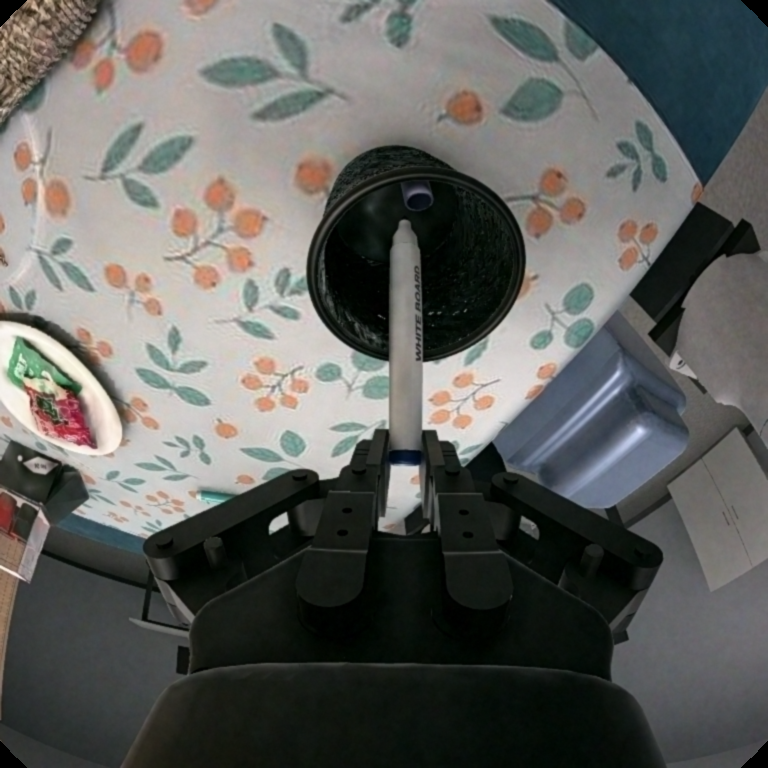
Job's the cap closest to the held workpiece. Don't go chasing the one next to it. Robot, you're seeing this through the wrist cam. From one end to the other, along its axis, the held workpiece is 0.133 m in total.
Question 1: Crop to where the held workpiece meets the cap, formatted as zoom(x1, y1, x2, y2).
zoom(350, 170, 450, 270)
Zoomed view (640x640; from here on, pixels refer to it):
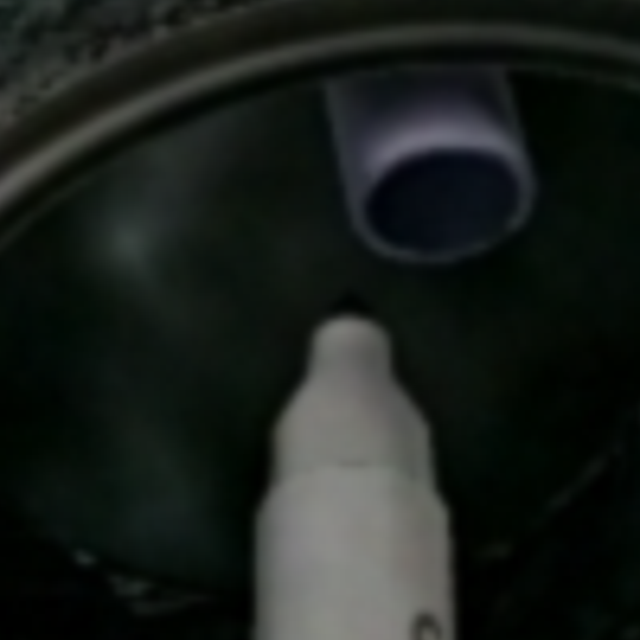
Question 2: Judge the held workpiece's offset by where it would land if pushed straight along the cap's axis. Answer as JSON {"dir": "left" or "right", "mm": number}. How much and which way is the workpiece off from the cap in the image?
{"dir": "left", "mm": 9.6}
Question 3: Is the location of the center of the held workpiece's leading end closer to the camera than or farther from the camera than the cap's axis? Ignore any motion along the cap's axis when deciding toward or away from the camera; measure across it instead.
Farther
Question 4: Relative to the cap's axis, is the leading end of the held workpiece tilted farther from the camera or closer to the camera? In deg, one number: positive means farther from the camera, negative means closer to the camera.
6
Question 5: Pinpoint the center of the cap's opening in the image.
[443, 203]
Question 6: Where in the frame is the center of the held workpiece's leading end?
[349, 294]
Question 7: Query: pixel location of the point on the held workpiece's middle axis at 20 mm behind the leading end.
[351, 465]
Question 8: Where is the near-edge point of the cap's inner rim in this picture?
[434, 152]
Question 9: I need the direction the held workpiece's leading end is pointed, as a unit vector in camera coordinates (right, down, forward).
[0.02, -0.95, 0.30]
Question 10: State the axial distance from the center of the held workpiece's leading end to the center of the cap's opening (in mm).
3.1
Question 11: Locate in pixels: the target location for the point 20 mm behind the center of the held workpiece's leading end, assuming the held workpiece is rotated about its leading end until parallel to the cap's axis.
[384, 475]
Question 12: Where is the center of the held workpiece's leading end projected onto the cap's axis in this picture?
[449, 230]
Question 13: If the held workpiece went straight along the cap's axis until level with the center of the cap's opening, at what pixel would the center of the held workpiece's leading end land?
[343, 267]
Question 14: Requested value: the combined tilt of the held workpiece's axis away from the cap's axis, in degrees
9
